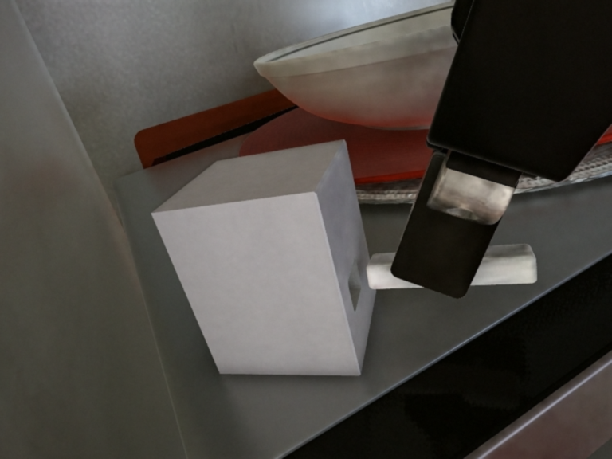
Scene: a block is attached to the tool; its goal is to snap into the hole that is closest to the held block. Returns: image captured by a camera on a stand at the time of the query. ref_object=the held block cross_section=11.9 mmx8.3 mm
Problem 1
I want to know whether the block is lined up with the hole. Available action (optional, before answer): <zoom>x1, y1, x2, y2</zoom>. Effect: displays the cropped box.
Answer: <zoom>330, 170, 560, 400</zoom>
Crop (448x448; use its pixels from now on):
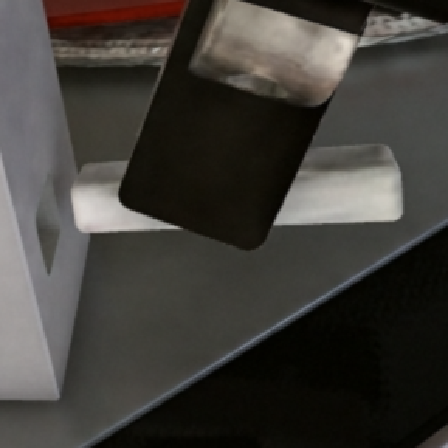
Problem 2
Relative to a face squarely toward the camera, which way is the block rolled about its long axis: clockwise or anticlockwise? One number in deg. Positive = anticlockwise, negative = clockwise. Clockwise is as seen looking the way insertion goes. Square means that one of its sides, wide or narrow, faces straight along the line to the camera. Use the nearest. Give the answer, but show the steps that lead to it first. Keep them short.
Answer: Across its leading end, its midline runs from (74, 174) to (81, 220)
Square to the camera, that would run from (76, 172) to (79, 222)
So it's rolled about 22° anticlockwise
Final answer: 22
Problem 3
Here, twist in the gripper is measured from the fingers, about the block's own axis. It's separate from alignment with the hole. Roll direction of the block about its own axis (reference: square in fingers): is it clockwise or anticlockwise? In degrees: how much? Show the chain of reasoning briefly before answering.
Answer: Across its leading end, its midline runs from (74, 174) to (81, 220)
Square in the fingers, that would run from (74, 174) to (82, 220)
So it's rolled about 2° clockwise
Final answer: clockwise, 2°
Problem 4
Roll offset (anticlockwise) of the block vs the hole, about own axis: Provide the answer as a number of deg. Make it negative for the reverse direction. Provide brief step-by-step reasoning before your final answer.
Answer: Across its leading end, its midline runs from (74, 174) to (81, 220)
Matched to the hole, that would run from (73, 176) to (82, 218)
So it's rolled about 10° clockwise
Final answer: -10
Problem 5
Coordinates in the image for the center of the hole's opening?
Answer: (48, 223)
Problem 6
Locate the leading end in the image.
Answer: (78, 197)
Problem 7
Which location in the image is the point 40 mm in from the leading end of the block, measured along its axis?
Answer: (340, 183)
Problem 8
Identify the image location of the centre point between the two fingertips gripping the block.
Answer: (193, 195)
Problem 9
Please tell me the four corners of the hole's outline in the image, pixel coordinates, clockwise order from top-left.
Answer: (49, 168), (61, 225), (48, 280), (34, 220)
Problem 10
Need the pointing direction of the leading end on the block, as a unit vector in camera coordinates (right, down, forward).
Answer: [-0.93, 0.09, 0.35]
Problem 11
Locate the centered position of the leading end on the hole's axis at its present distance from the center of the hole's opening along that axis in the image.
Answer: (79, 221)
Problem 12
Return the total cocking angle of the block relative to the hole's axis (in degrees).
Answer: 2°
